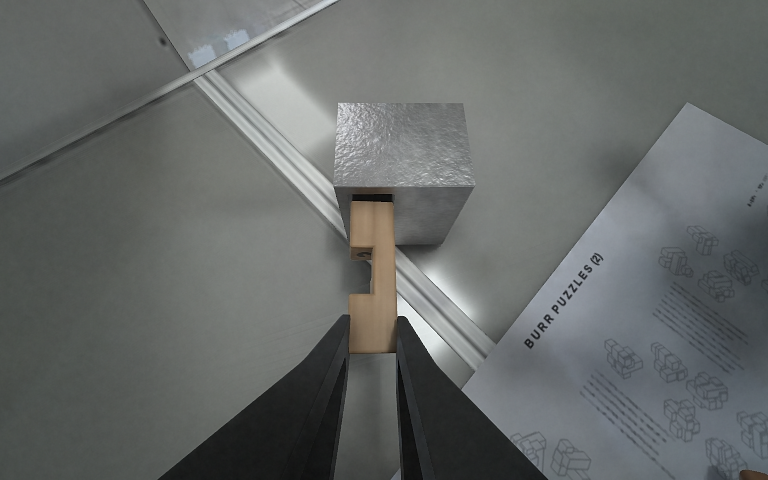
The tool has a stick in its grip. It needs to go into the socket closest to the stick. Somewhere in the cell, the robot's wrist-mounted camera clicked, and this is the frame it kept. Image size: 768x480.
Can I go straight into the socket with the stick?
No. Turn the stick 6 deg counterclockwise, as seen from its tail end. Then guide it straight in.
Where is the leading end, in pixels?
(370, 210)
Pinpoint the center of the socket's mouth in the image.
(371, 205)
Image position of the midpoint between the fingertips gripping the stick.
(373, 327)
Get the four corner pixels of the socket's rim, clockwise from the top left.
(347, 194), (395, 194), (393, 215), (351, 215)
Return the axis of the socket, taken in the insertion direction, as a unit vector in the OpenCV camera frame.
[-0.01, -0.93, 0.37]
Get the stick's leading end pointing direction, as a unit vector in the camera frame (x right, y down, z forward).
[-0.02, -0.93, 0.36]
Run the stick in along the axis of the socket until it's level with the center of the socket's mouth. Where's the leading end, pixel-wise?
(371, 206)
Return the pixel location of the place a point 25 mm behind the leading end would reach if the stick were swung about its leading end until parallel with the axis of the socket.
(370, 261)
